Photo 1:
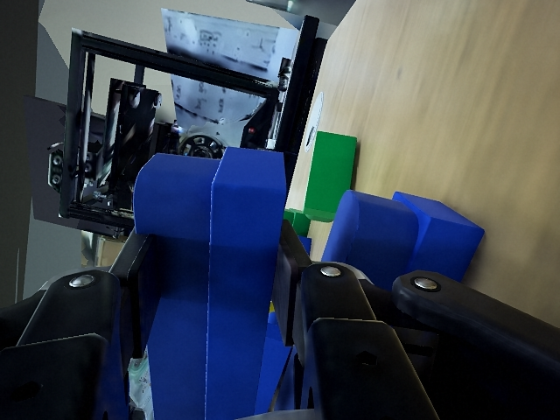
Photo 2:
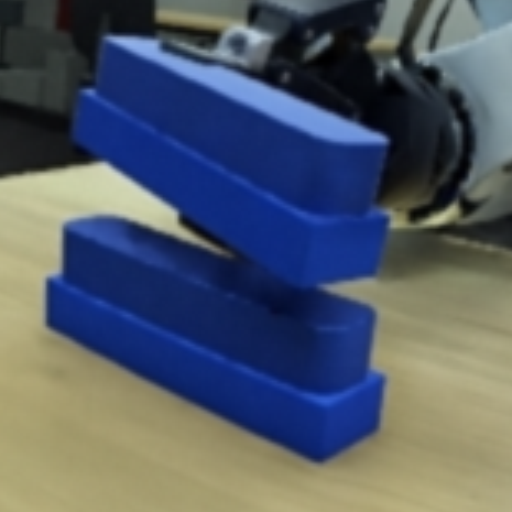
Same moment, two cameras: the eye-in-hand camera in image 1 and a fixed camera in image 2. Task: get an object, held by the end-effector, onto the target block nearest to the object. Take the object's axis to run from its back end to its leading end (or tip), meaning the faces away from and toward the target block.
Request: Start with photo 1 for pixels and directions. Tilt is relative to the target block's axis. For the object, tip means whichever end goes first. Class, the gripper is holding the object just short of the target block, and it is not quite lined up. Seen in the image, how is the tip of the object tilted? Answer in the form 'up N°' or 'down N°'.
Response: up 6°
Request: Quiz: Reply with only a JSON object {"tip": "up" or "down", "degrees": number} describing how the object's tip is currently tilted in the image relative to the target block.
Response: {"tip": "up", "degrees": 6}
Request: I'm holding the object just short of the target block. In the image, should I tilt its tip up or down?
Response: Down
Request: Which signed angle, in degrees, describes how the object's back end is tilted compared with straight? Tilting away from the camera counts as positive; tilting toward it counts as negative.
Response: +4°
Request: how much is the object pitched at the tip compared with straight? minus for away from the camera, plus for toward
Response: +4°
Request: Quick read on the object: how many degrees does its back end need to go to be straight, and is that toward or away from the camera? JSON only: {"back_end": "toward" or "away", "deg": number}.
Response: {"back_end": "toward", "deg": 4}
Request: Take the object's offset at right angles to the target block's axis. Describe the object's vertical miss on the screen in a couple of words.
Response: Too far up
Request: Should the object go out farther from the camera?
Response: Yes
